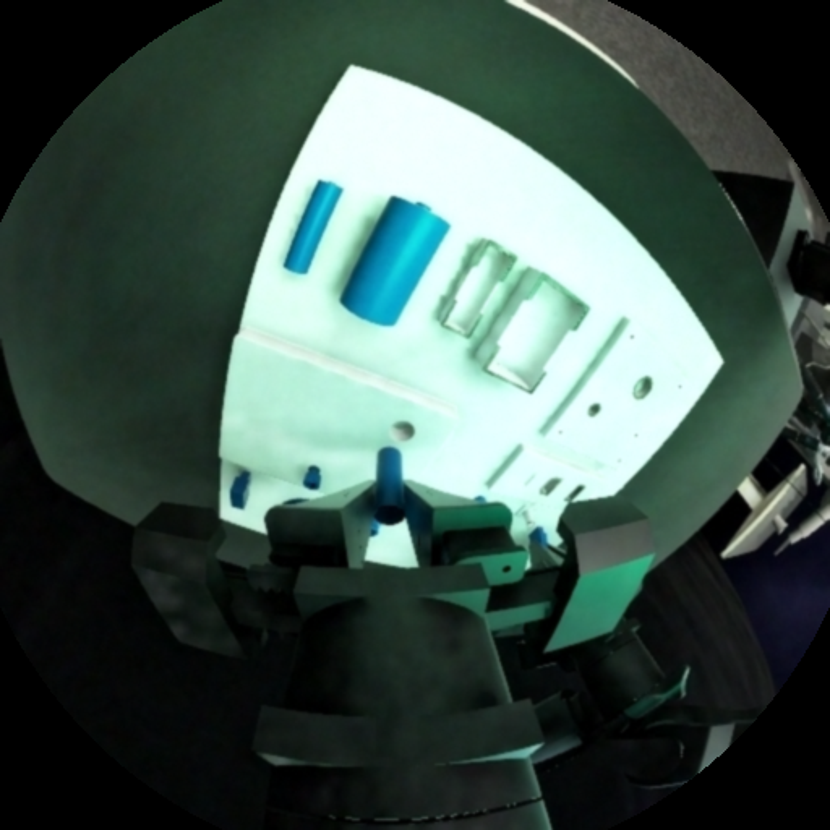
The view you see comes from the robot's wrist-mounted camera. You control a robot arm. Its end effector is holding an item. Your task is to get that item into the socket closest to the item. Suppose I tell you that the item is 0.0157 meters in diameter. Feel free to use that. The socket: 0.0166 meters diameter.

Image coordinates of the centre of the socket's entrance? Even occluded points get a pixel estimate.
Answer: [401, 431]
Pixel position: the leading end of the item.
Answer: [389, 456]
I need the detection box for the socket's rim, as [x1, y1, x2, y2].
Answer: [388, 421, 414, 441]
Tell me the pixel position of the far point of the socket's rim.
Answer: [401, 441]
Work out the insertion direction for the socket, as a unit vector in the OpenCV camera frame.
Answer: [-0.07, -0.57, 0.82]
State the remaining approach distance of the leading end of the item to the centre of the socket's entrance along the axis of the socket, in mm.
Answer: 17 mm
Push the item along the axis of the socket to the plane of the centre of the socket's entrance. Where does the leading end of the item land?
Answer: [389, 438]
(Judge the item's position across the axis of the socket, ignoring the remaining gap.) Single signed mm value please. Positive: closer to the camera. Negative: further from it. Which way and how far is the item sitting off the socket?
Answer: -6
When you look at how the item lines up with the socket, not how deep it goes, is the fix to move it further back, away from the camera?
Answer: No
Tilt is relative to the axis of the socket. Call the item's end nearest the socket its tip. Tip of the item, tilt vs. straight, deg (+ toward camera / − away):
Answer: -4°
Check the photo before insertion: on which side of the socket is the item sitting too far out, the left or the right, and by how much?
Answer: The left, 8 mm
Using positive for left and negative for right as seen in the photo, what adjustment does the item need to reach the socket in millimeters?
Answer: -8 mm
